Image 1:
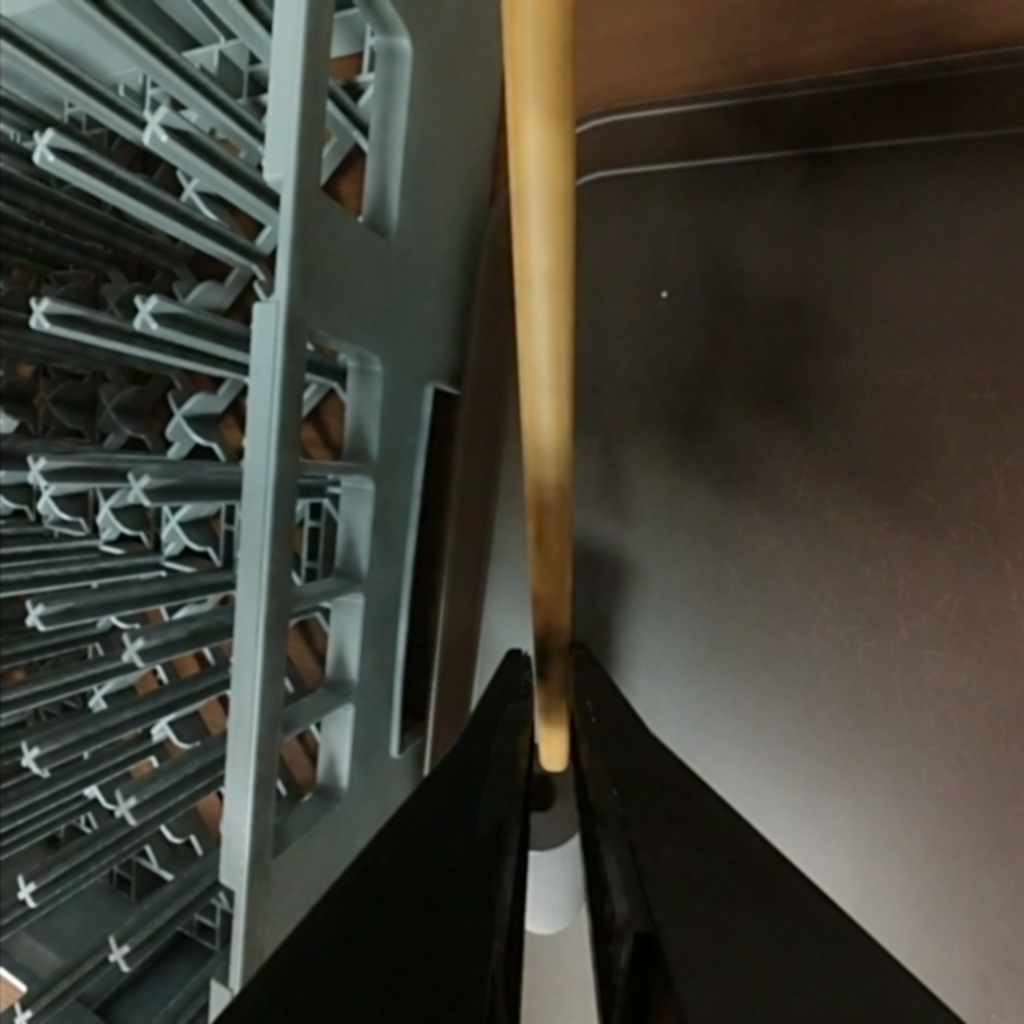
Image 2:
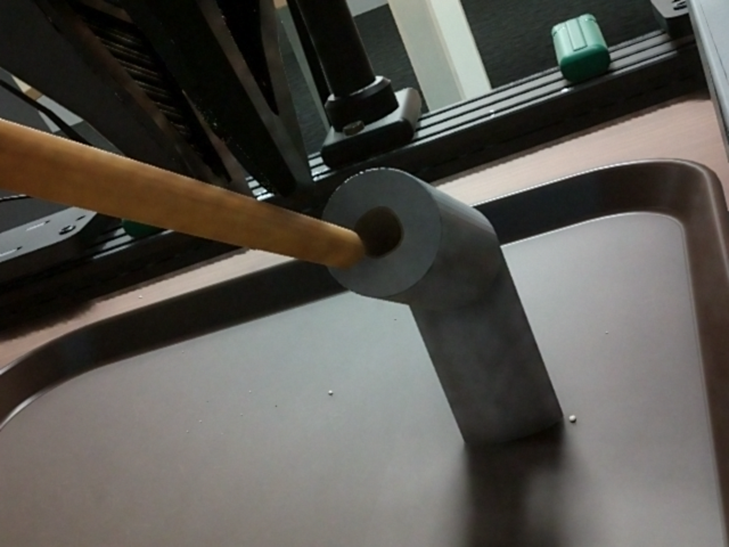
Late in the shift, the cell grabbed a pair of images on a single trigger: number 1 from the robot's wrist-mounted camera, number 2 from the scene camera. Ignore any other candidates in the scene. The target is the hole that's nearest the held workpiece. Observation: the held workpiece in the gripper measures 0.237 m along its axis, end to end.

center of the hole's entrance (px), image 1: (536, 792)
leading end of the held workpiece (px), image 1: (554, 759)
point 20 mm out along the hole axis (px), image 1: (533, 747)
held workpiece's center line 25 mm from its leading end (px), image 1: (553, 695)
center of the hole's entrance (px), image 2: (378, 232)
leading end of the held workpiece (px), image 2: (349, 250)
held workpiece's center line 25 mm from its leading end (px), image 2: (300, 237)
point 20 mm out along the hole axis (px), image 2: (345, 220)
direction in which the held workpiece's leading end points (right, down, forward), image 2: [0.34, 0.08, 0.94]
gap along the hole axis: 11 mm
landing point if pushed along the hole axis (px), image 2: (367, 255)
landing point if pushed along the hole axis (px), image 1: (555, 781)

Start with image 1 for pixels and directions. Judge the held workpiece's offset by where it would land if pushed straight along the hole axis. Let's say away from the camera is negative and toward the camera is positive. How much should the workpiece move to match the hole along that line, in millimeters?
+2 mm

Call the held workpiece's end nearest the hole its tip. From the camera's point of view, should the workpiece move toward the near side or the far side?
Toward the near side.

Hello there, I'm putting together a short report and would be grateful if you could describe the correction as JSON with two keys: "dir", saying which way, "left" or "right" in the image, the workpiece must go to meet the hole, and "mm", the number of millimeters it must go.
{"dir": "left", "mm": 5}

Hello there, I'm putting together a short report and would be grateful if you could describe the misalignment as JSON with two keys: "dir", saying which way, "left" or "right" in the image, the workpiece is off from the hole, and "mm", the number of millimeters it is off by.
{"dir": "right", "mm": 5}

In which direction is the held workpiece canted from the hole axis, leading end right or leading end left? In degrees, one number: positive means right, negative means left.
0

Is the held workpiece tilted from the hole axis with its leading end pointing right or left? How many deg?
0°

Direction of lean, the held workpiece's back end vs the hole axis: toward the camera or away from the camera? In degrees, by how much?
0°
